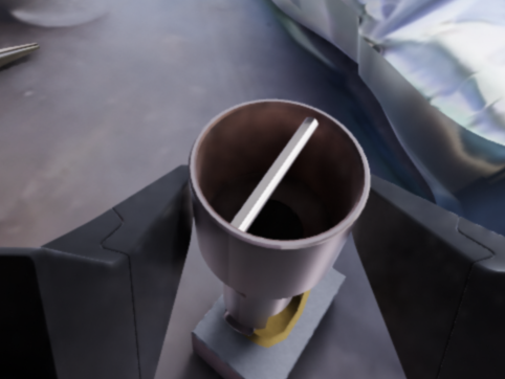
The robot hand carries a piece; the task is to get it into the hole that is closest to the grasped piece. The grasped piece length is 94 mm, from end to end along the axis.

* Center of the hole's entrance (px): (273, 295)
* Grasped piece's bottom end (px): (256, 293)
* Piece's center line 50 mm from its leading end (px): (265, 242)
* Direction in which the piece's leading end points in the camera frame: [-0.03, 0.65, 0.76]
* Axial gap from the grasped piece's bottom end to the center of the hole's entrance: 3.8 mm
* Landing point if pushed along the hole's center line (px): (255, 297)
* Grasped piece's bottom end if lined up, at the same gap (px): (274, 291)
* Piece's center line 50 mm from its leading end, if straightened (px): (269, 232)
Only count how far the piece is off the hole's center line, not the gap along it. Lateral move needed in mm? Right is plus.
7.1 mm
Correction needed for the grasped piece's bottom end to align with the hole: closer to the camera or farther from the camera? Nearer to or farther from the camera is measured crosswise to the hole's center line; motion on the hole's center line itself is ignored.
Farther
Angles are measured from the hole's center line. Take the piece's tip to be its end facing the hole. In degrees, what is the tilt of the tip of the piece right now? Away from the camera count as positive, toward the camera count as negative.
+5°
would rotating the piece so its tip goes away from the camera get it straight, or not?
no
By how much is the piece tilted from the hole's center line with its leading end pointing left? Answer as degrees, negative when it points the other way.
-1
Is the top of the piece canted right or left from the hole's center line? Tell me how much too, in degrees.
Left, 1 degree
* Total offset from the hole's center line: 7.7 mm
